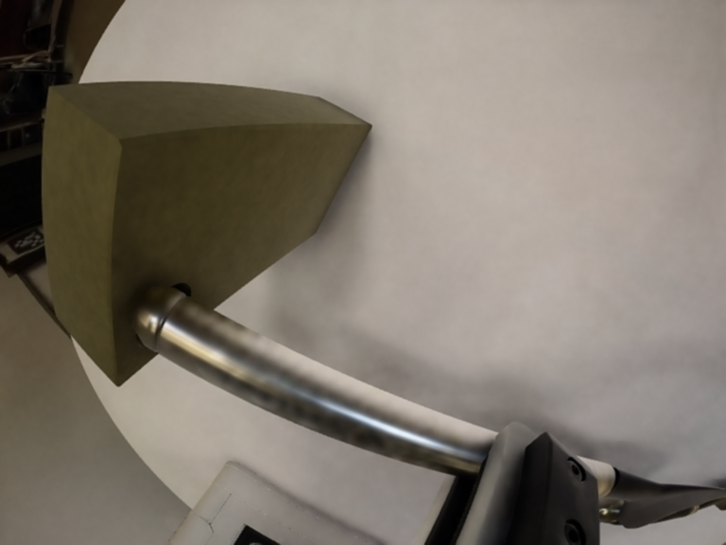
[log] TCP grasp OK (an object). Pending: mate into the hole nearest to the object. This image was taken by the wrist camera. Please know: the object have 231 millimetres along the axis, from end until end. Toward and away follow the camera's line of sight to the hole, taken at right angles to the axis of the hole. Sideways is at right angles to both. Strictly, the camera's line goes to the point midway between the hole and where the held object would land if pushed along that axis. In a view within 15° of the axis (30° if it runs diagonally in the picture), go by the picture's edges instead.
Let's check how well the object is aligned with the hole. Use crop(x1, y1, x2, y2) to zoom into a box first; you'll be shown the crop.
crop(0, 130, 370, 500)
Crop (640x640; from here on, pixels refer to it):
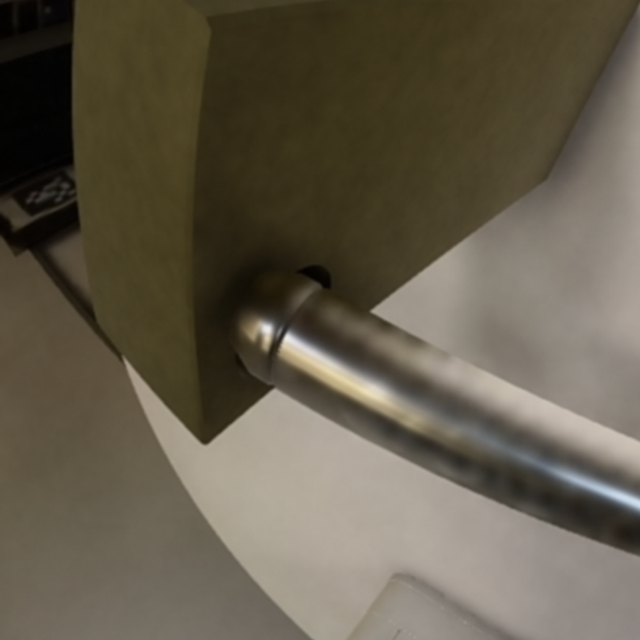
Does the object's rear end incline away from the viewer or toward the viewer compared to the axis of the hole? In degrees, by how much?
6° away
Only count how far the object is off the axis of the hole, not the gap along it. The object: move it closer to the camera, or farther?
Farther
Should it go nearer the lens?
No
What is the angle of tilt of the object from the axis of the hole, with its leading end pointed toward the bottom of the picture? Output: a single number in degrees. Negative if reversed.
7
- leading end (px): (245, 302)
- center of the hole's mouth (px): (285, 323)
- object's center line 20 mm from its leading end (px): (419, 412)
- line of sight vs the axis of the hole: 65°
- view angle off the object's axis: 66°
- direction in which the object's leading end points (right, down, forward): [-0.87, -0.48, -0.11]
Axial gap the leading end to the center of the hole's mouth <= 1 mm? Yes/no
yes
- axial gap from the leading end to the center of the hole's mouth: 0.3 mm
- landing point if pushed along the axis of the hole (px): (243, 300)
